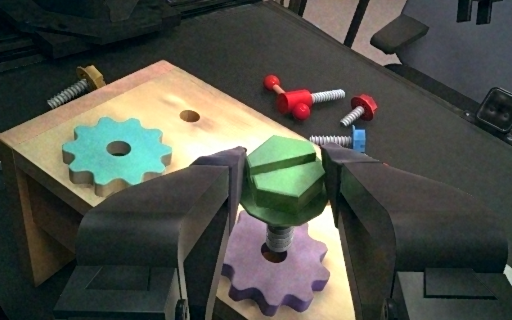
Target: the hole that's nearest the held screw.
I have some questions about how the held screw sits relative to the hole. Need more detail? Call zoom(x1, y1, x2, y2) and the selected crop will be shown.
zoom(210, 160, 360, 310)
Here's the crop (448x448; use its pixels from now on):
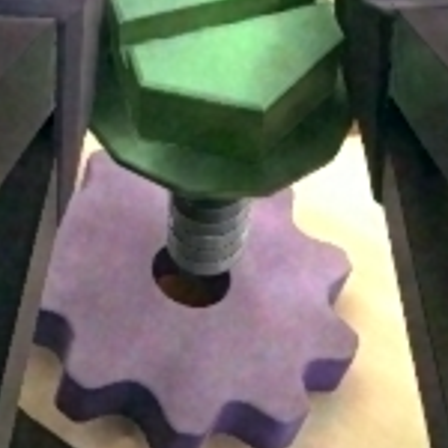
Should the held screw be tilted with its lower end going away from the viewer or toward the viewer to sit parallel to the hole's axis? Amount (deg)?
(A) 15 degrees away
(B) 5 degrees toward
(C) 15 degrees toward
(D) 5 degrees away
C
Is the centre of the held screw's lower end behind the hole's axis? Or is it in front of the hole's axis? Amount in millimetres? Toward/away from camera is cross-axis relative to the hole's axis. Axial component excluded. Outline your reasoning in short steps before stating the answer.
Lower end at (202, 244), hole at (191, 273)
Gap along the axis ≈ 4.0 mm
Pushed straight in, it lands at (196, 261)
Its miss has a component of 12.8 px away from the viewer
Scale that way ≈ 5.19 px/mm
Offset = 12.8 / 5.19 = 2.5 mm
Answer: behind, 2.5 mm
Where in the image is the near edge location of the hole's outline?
(179, 303)
